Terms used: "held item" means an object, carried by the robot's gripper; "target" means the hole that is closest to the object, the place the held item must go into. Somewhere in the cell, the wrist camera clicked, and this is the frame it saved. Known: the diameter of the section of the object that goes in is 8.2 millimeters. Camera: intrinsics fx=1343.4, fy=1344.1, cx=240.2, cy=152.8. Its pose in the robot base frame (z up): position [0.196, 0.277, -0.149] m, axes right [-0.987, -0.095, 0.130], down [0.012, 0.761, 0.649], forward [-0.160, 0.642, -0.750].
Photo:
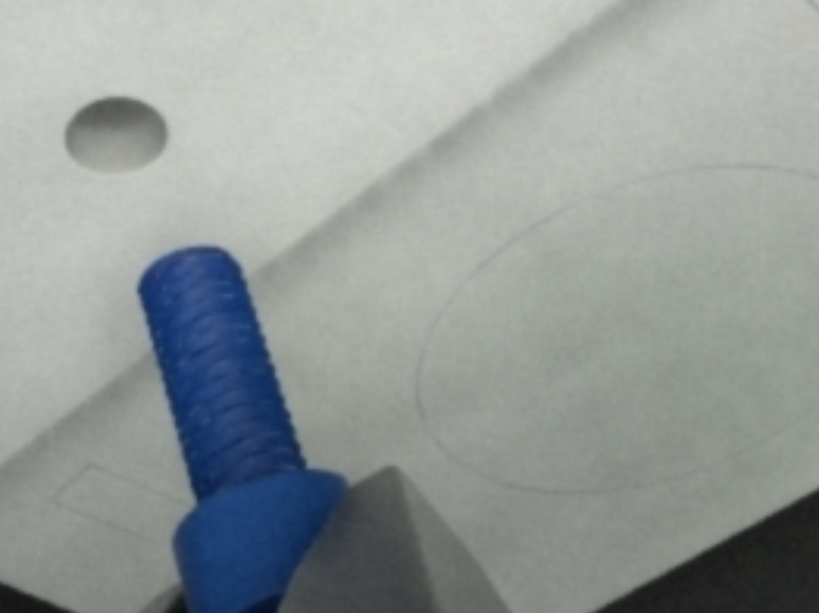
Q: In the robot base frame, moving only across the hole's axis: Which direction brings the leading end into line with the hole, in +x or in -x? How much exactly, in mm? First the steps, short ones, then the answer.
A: Move right ≈ -4.6 mm, along [-0.99, -0.14, 0.00]
Move away from the camera ≈ 2.2 mm, along [-0.14, 0.99, 0.00]
x: -4.6 × -0.99 + 2.2 × -0.14 = 4.2 mm
Answer: +x, 4.2 mm
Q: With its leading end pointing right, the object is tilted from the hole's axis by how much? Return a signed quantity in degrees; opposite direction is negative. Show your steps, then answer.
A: Leading end at [188, 276]
20 mm back along its center line: [262, 509]
If it were straight, that would be at [219, 492]
The difference has a component of 42.9 px right
At about 14.8 px/mm, that's 42.9 / 14.8 = 2.9 mm
Its back end leans asin(2.9 / 20) = 8° that way, so its leading end points left
Answer: -8
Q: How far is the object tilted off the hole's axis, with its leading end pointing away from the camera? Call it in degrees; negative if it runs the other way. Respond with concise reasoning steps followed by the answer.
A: If it were straight, the object would be seen about 46° from end-on
It's seen about 57° from end-on
Its back end leans 57 - 46 = 11° away from the camera, so its leading end points towards the camera
Answer: -11
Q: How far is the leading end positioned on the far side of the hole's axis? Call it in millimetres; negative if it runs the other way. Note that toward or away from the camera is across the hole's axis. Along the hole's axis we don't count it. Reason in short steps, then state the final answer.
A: Leading end at [188, 276], hole at [116, 138]
Gap along the axis ≈ 20.1 mm
Pushed straight in, it lands at [165, 114]
Its miss has a component of 18.6 px towards the camera
Scale that way ≈ 8.63 px/mm
Offset = 18.6 / 8.63 = 2.2 mm
Answer: -2.2
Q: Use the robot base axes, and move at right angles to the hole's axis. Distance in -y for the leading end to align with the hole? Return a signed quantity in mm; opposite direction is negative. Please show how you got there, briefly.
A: Move right ≈ -4.6 mm, along [-0.99, -0.14, 0.00]
Move away from the camera ≈ 2.2 mm, along [-0.14, 0.99, 0.00]
y: -4.6 × -0.14 + 2.2 × 0.99 = 2.8 mm
Answer: -2.8
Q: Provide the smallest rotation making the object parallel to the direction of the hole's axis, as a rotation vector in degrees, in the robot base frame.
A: [9, 10, 0]
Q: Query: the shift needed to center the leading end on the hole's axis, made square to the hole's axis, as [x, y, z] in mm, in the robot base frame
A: [4.3, 2.8, 0.0]
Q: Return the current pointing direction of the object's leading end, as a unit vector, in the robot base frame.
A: [0.17, -0.15, -0.97]
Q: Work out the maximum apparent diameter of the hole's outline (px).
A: 100 px
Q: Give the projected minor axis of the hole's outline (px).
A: 76 px
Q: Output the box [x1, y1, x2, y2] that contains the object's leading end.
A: [137, 244, 239, 307]
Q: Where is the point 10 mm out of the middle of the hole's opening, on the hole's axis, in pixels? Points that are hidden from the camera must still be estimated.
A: [123, 214]
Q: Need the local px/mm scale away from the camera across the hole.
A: 8.5
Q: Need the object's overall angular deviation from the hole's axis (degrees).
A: 13°
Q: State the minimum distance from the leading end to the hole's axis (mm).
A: 5.1 mm
